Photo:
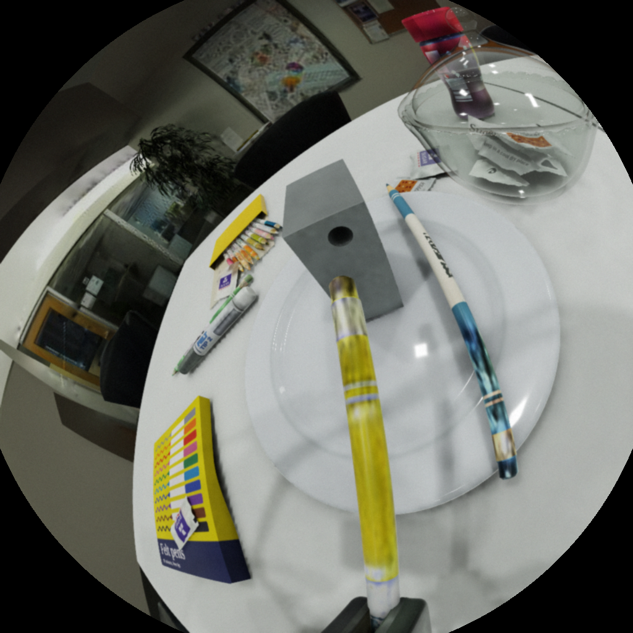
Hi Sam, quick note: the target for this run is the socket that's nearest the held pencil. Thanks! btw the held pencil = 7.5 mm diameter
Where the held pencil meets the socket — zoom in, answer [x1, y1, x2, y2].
[200, 150, 440, 390]
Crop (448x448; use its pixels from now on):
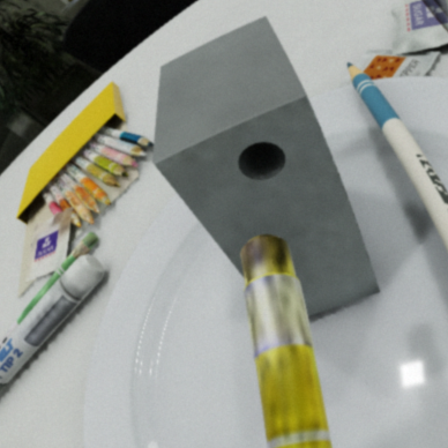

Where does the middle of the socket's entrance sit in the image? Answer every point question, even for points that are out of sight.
(262, 161)

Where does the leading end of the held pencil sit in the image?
(263, 245)

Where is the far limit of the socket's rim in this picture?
(265, 179)

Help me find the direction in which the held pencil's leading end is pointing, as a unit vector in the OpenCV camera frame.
[-0.10, -0.88, 0.47]

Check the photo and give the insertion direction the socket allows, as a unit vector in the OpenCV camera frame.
[-0.06, -0.82, 0.57]

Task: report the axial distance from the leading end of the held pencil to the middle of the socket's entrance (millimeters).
25.4 mm

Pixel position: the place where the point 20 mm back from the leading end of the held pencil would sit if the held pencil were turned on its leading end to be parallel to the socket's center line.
(285, 375)

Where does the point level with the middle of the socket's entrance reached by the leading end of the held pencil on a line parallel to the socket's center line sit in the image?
(244, 143)

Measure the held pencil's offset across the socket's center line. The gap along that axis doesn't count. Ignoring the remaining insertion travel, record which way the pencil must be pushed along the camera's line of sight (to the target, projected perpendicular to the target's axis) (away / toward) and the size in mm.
Away, 4.8 mm

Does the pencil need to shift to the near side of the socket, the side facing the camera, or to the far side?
far

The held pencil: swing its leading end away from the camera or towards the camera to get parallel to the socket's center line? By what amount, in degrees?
away, 7 degrees

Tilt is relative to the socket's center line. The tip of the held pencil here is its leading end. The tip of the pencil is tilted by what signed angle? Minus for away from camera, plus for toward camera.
+7°
